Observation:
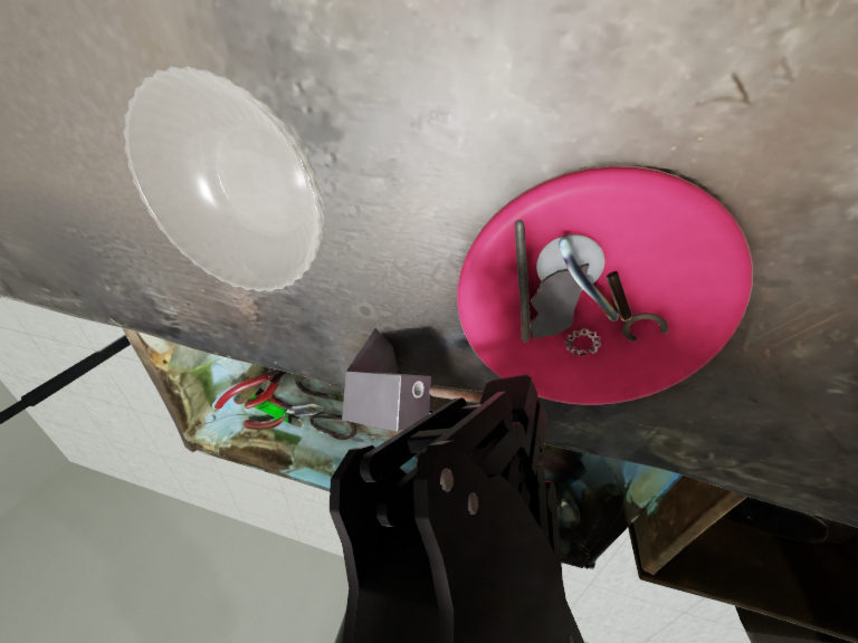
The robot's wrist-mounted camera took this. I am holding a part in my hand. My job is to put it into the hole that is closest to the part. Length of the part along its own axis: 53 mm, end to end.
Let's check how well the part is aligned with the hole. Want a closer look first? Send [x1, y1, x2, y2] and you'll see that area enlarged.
[390, 340, 510, 460]
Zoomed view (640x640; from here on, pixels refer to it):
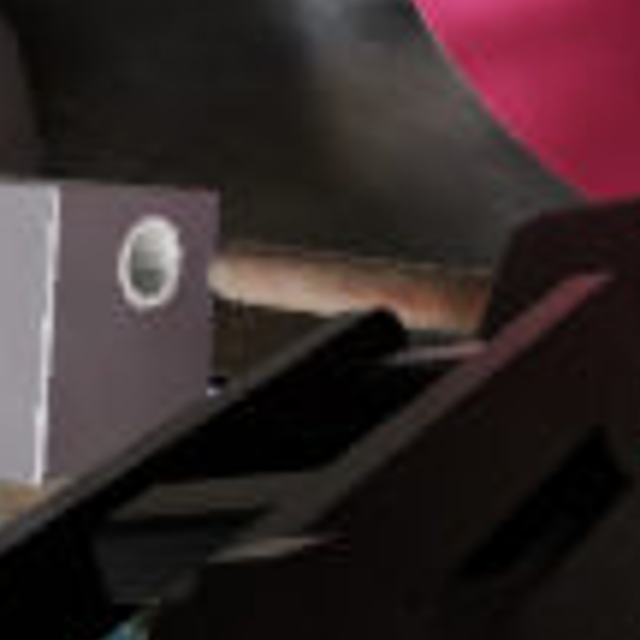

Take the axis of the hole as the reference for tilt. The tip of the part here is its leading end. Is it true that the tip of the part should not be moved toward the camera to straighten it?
No

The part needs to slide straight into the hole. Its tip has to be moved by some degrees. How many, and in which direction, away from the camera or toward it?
8 degrees, toward the camera.

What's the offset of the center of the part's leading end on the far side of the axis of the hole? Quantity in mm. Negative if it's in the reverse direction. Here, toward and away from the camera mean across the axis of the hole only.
3.2

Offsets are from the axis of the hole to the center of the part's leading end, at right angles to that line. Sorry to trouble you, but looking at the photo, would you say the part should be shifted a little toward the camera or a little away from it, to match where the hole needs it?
toward
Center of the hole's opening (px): x=151, y=262
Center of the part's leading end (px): x=214, y=268
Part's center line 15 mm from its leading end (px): x=339, y=284
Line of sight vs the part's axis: 45°
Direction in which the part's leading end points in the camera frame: [-0.70, 0.05, 0.71]
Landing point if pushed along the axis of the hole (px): x=173, y=263
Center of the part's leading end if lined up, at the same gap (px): x=192, y=266
